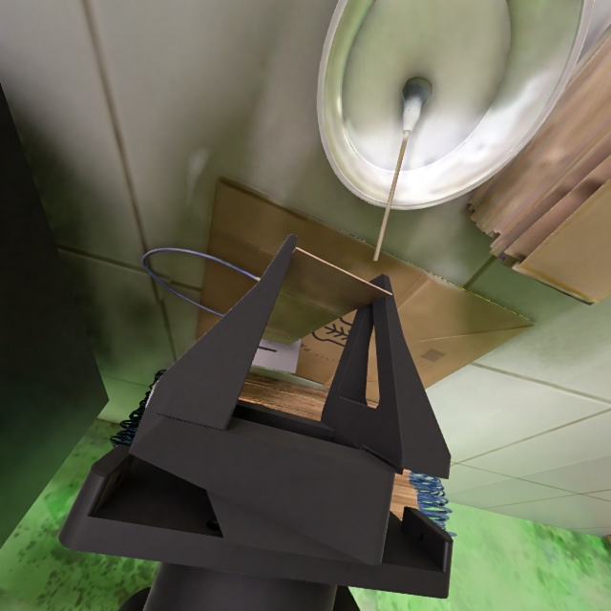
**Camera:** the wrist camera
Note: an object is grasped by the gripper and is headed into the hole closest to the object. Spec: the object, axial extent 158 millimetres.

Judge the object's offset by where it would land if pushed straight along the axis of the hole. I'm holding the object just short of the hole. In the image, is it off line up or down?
up
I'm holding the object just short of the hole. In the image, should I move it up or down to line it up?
down
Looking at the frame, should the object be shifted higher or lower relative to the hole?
Lower
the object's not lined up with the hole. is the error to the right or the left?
to the right
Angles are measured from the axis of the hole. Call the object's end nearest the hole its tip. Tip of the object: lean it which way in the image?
Right
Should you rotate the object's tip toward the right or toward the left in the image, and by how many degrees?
Toward the right, 4°
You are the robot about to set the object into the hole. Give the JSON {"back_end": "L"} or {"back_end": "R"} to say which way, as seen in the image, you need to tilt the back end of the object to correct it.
{"back_end": "L"}
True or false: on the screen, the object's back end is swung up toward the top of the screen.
True
